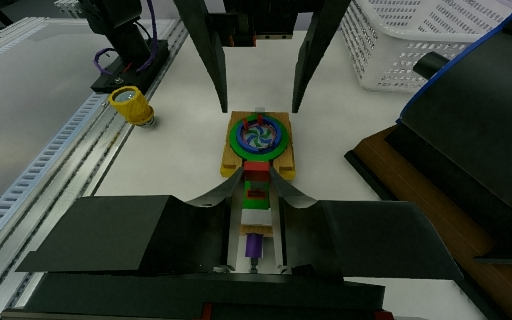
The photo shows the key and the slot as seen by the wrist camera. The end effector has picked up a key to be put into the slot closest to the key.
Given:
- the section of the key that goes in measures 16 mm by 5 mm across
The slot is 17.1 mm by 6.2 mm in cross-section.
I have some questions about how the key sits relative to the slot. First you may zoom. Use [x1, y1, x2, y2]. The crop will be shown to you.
[210, 130, 310, 230]
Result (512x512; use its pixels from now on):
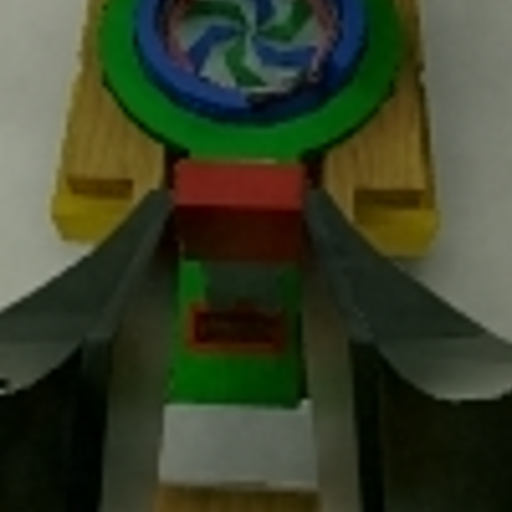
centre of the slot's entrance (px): (236, 327)
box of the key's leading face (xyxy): [212, 300, 278, 317]
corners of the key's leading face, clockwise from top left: (213, 300), (278, 302), (278, 317), (212, 314)
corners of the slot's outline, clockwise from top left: (198, 312), (276, 315), (275, 343), (196, 340)
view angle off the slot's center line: 19°
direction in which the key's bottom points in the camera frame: [0.03, 0.56, 0.83]
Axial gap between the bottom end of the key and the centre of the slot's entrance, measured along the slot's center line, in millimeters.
Hard to tell from this far: roughly 0 to 14 mm. A closer look would help.
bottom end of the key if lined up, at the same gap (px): (236, 318)
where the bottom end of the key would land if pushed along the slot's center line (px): (245, 318)
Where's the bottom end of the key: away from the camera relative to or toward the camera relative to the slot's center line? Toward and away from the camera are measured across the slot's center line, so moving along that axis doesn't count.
away
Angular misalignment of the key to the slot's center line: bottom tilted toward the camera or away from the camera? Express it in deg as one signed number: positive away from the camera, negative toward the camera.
-3
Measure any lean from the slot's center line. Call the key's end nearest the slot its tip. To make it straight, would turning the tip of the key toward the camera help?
No
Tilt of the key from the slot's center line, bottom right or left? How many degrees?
right, 1°
